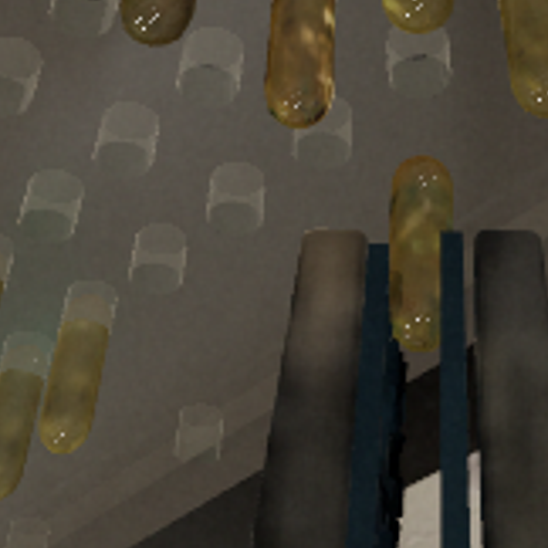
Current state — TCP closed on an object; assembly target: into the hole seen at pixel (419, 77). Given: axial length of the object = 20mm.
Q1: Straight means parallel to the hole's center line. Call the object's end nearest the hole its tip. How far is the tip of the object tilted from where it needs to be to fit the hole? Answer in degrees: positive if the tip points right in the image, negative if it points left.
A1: +3°
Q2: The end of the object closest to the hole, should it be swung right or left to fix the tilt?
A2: It should be swung left.
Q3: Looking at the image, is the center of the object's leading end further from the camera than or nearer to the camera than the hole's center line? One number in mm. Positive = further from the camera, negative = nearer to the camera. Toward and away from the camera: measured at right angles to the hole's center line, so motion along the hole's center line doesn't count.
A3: 5.4
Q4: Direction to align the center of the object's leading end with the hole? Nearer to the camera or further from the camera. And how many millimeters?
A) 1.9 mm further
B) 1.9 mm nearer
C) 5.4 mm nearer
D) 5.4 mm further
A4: C
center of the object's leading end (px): (422, 161)
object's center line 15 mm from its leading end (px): (421, 299)
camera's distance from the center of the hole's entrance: 11.7 cm
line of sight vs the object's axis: 52°
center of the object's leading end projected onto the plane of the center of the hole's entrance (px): (419, 113)
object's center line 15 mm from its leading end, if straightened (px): (430, 297)
